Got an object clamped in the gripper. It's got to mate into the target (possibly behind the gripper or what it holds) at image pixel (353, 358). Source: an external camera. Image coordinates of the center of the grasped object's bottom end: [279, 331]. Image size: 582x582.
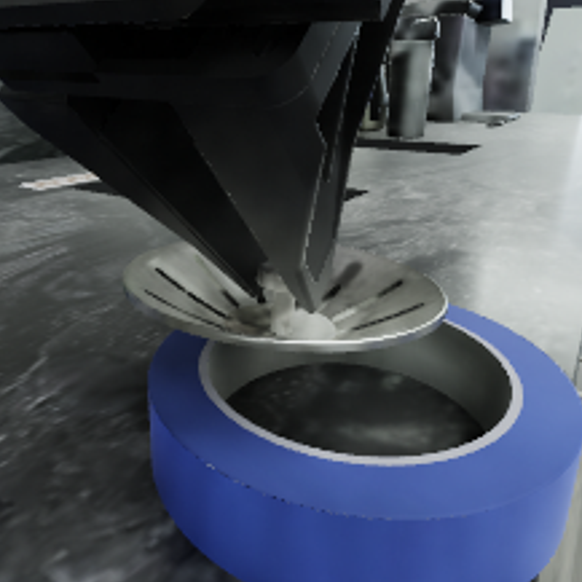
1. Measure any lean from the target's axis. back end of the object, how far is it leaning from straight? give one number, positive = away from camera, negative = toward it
+3°
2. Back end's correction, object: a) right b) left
b
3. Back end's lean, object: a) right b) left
a
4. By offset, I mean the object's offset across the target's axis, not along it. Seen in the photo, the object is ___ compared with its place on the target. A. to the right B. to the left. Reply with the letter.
B
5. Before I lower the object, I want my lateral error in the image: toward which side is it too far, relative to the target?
The left.
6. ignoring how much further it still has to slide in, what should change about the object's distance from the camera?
make it closer
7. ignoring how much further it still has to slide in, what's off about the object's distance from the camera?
it's too far
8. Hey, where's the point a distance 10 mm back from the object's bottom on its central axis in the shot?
[281, 297]
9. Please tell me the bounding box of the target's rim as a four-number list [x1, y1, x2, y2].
[208, 301, 511, 457]
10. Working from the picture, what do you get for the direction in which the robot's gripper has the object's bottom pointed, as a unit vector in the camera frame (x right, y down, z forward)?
[-0.06, 0.97, 0.24]
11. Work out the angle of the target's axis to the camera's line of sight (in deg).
61°
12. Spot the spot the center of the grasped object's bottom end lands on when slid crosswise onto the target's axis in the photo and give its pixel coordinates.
[354, 341]
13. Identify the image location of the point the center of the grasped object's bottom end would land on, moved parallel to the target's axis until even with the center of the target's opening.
[278, 348]
